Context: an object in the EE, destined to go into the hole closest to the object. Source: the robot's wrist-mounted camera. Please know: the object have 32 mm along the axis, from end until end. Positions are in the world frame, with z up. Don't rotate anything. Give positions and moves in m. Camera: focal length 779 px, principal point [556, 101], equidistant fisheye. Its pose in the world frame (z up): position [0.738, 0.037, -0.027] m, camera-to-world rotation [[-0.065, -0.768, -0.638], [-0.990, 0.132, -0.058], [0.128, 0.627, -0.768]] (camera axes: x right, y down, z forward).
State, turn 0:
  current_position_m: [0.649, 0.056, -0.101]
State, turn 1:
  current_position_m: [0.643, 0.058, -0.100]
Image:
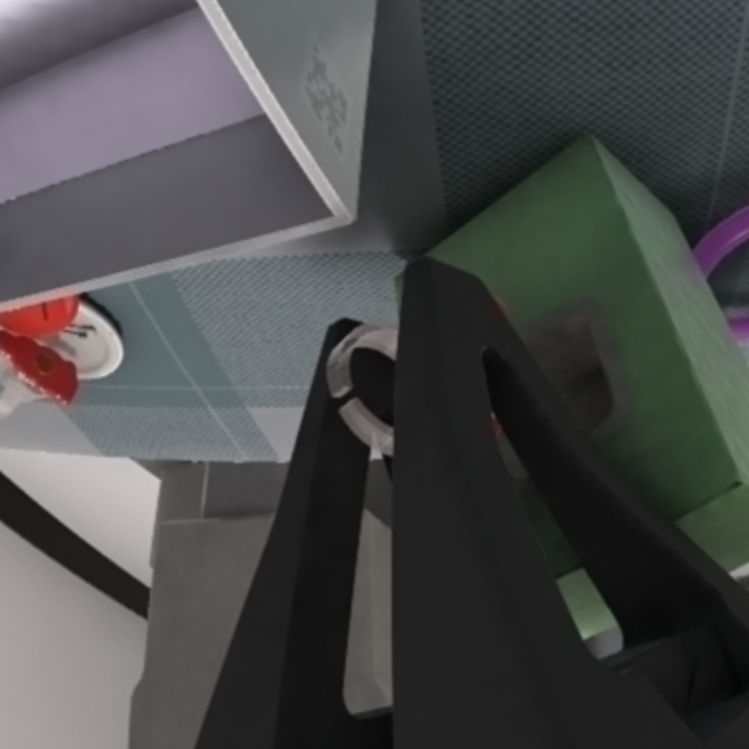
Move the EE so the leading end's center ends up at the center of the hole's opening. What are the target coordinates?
[0.633, 0.050, -0.099]
